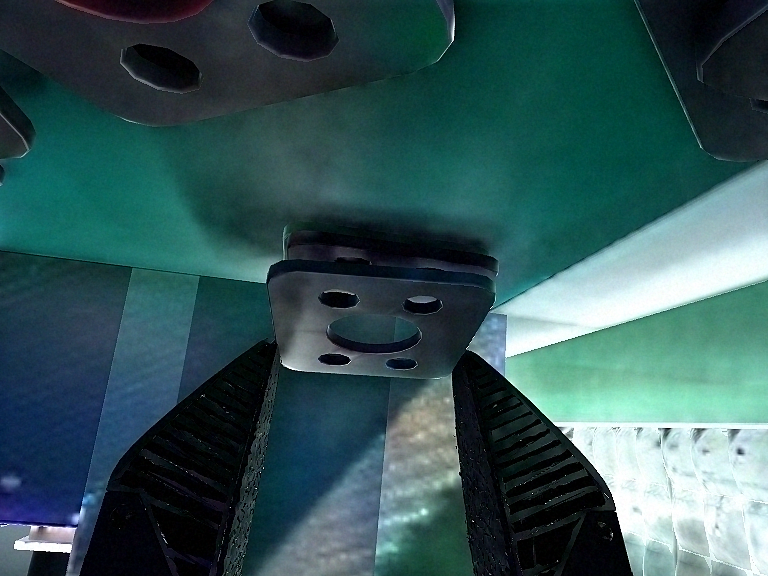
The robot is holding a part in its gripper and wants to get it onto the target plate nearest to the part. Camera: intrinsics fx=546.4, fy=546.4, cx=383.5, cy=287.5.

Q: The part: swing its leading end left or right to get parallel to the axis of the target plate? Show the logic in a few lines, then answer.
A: Leading end at (374, 325)
10 mm back along its center line: (372, 361)
If it were straight, that would be at (370, 363)
The difference has a component of 2.0 px right
At about 3.94 px/mm, that's 2.0 / 3.94 = 0.5 mm
Its rear end leans asin(0.5 / 10) = 3° that way, so its leading end points left
Final answer: Right
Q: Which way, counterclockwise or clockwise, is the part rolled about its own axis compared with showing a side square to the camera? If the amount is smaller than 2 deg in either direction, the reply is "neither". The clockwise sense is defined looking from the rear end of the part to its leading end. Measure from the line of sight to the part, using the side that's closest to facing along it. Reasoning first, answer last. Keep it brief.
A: Across its leading end, its midline runs from (274, 318) to (471, 332)
Square to the camera, that would run from (275, 321) to (472, 329)
So it's rolled about 4° clockwise
Final answer: Clockwise
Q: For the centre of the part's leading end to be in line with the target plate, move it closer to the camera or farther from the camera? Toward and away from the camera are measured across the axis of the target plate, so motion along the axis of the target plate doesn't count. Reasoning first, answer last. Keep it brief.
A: Leading end at (374, 325), target plate at (380, 285)
Gap along the axis ≈ 12.6 mm
Pushed straight on, it lands at (378, 278)
Its miss has a component of 6.8 px closer to the camera
Scale that way ≈ 0.95 px/mm
Offset = 6.8 / 0.95 = 7.2 mm
Final answer: Farther
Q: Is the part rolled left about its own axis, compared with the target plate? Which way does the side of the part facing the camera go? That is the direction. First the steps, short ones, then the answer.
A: Across its leading end, its midline runs from (274, 318) to (471, 332)
Matched to the target plate, that would run from (274, 314) to (469, 335)
So it's rolled about 4° left
Final answer: Yes
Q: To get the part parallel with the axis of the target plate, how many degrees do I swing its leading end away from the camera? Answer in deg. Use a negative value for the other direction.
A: -15
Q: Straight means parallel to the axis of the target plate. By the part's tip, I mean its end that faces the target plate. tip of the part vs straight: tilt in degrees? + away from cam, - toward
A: +15°
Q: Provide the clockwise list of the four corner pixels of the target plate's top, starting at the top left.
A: (284, 238), (509, 269), (442, 316), (286, 297)
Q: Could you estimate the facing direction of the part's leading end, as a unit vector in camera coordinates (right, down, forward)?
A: [0.03, -0.87, 0.50]
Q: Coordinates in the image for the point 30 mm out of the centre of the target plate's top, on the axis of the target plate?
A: (369, 394)
